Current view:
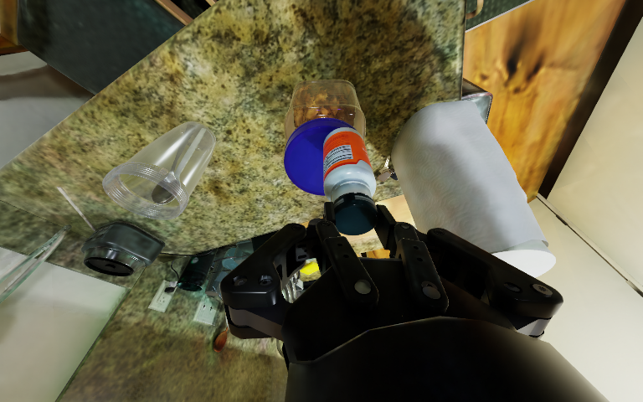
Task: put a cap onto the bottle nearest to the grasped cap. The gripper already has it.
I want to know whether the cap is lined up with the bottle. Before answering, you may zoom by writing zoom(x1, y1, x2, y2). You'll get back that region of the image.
zoom(300, 160, 400, 260)
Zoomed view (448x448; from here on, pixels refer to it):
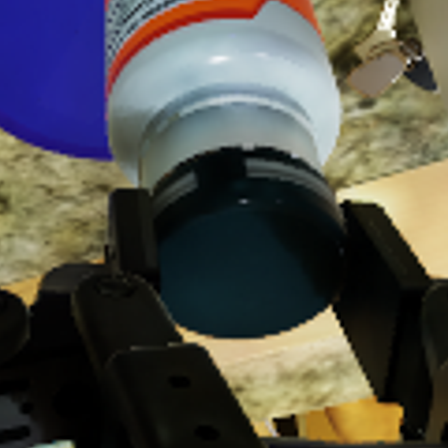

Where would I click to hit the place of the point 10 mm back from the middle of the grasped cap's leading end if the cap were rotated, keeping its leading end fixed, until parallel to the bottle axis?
[244, 264]

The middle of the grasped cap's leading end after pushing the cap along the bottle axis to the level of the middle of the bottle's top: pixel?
[237, 214]

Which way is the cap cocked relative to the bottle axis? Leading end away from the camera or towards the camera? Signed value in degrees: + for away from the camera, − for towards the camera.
4.4

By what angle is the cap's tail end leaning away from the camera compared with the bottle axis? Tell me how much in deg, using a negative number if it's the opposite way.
-4.4

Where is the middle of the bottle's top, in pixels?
[235, 212]

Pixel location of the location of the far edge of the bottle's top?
[244, 269]

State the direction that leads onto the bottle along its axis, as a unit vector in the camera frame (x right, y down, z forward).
[0.00, -0.72, 0.70]

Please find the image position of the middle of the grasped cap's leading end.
[238, 224]

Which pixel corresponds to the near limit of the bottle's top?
[225, 146]

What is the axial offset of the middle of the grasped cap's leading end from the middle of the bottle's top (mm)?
3

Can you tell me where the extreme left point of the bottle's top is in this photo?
[144, 225]

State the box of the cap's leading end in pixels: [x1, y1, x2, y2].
[139, 147, 338, 290]
